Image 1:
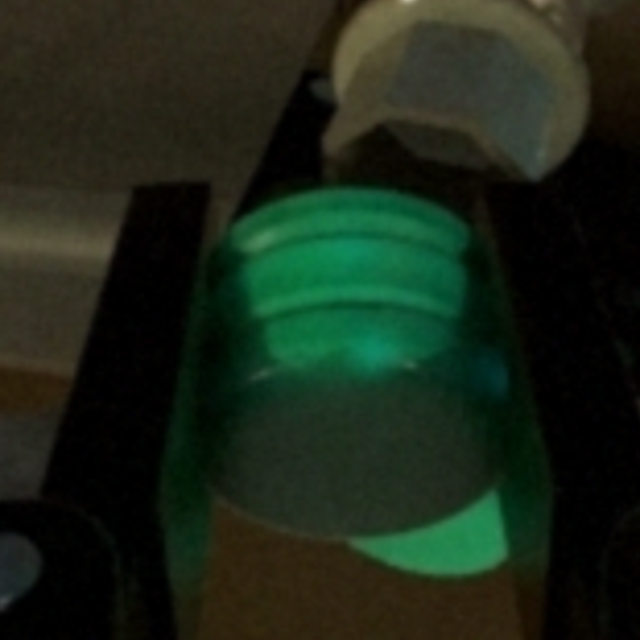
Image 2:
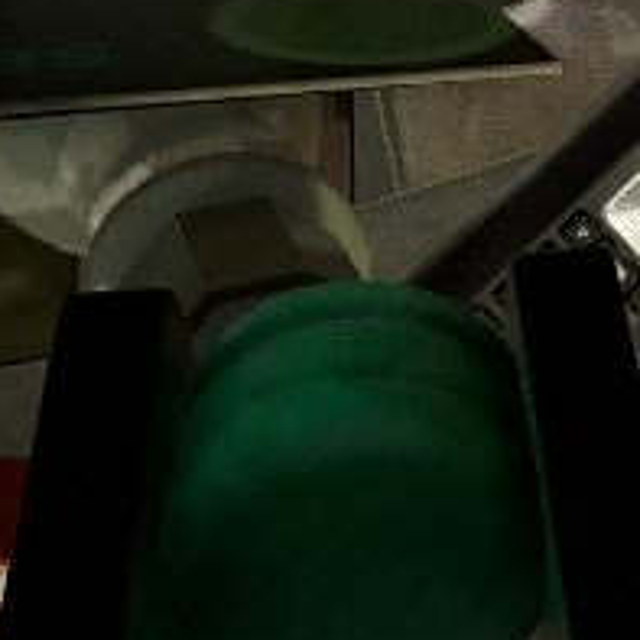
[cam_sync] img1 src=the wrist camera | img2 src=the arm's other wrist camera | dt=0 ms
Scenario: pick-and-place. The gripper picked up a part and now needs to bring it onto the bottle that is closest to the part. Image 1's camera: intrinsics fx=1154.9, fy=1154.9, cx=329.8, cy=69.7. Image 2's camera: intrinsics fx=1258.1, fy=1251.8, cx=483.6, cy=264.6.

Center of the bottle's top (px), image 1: (423, 192)
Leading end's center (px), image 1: (348, 287)
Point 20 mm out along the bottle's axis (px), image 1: (368, 362)
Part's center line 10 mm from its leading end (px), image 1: (349, 385)
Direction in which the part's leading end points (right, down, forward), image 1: [0.01, -0.64, 0.77]
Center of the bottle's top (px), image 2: (273, 382)
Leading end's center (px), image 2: (359, 425)
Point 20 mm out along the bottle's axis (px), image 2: (343, 545)
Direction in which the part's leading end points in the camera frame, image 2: [-0.10, -0.50, 0.86]
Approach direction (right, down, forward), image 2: [-0.37, -0.49, 0.79]
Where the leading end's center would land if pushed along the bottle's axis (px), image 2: (319, 346)
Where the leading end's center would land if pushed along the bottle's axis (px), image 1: (380, 202)

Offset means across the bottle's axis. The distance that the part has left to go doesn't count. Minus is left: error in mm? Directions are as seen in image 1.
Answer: -4 mm

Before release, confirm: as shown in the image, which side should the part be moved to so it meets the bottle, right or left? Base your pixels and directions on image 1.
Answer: Right

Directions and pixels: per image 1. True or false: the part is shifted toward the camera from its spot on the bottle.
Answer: False

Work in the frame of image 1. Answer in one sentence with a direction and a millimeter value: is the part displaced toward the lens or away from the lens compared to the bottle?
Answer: It is displaced 3 mm away from the lens.

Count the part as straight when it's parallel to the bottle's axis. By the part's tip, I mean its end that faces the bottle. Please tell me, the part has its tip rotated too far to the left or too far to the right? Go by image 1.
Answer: Too far to the left.

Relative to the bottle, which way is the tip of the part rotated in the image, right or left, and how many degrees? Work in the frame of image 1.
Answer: Left, 16 degrees
